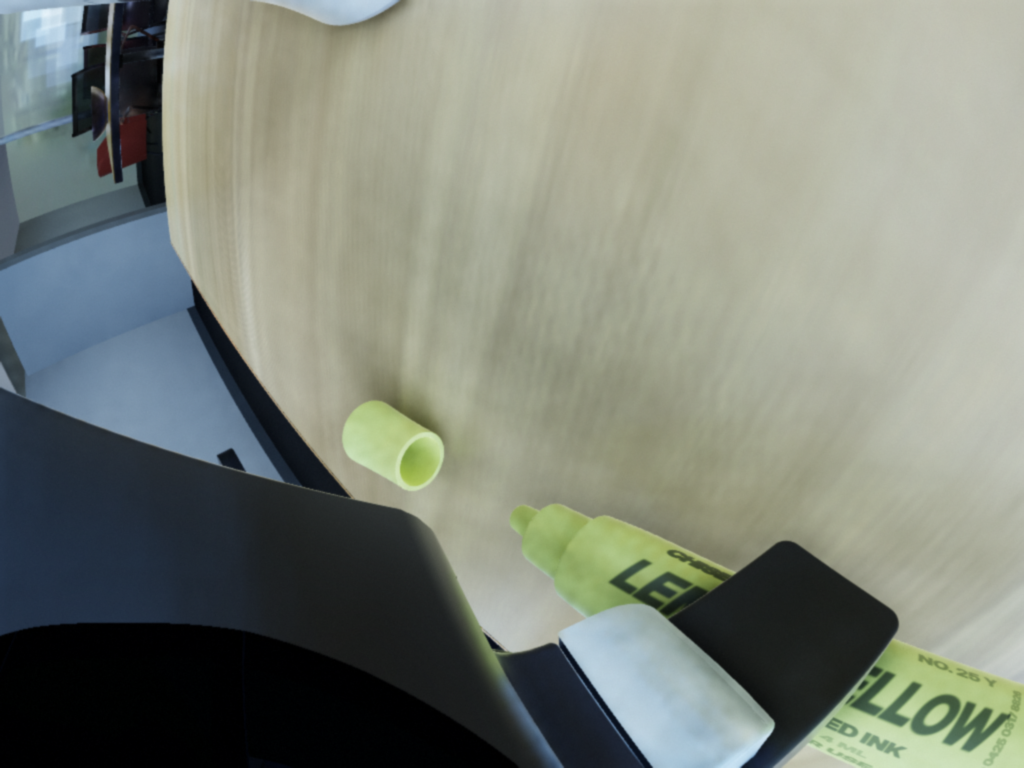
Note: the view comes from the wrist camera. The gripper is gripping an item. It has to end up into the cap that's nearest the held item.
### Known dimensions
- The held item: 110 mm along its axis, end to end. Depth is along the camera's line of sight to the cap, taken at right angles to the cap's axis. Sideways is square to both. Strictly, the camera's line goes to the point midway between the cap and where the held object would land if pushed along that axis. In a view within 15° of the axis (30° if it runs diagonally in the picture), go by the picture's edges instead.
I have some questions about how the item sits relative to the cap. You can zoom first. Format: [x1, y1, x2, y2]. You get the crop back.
[320, 300, 730, 710]
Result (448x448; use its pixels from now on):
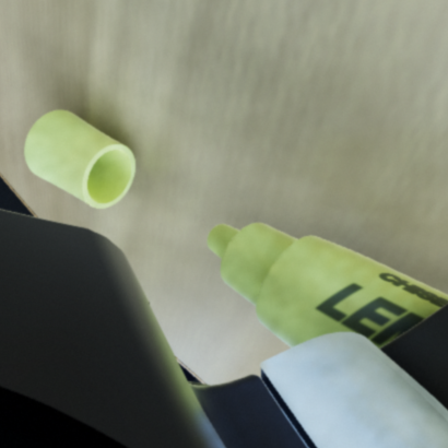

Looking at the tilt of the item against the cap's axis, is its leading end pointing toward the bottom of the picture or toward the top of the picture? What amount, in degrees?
Up, 4°

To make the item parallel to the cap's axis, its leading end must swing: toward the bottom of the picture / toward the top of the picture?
Down

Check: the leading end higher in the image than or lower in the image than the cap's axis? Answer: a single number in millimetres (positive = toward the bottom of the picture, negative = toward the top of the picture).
0.0

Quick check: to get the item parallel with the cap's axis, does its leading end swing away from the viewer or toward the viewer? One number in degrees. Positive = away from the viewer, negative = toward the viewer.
-9

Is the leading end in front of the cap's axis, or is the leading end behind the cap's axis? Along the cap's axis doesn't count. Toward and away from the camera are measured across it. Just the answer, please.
In front

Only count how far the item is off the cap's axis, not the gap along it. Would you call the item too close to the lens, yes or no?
Yes

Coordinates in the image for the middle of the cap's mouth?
[110, 177]

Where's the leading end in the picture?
[210, 231]

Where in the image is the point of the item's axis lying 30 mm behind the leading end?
[347, 313]

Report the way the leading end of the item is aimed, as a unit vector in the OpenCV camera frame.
[-0.66, -0.23, 0.71]

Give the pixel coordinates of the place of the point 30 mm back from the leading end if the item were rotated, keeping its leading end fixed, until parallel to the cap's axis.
[361, 305]

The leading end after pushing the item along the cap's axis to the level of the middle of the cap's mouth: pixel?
[95, 168]
